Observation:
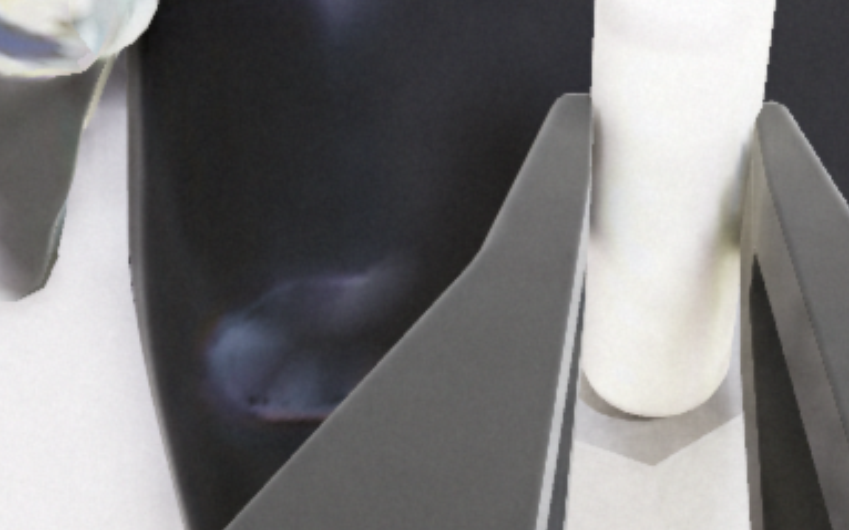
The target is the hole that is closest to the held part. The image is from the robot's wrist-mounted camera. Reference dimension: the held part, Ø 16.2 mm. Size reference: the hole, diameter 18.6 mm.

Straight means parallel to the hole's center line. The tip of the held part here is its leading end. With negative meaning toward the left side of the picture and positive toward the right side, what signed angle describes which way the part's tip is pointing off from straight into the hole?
-10.0°

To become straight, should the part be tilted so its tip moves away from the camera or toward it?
It should be tilted so its tip moves toward the camera.

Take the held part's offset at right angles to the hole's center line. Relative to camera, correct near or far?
Far

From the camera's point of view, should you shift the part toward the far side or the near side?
The far side
